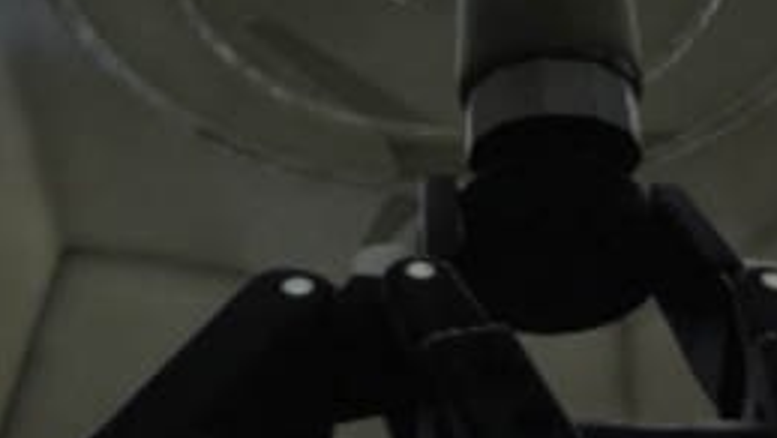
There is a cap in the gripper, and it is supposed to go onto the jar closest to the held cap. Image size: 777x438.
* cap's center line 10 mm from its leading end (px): (551, 254)
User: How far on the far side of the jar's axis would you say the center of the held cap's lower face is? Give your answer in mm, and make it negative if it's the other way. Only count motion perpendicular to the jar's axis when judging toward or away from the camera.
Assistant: 10.0
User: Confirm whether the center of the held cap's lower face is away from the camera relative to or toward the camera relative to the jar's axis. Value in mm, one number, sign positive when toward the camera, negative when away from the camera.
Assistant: -10.0
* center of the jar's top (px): (553, 160)
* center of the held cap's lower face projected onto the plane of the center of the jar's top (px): (545, 182)
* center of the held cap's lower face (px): (546, 215)
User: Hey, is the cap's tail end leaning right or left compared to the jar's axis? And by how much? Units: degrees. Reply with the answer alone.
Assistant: 3° right
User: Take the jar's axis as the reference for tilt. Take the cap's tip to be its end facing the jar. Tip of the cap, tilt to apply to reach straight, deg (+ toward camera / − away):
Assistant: 11°
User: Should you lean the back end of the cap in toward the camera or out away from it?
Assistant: away
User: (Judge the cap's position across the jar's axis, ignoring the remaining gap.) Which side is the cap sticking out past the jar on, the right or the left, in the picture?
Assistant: left
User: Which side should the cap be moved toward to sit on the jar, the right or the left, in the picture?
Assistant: right
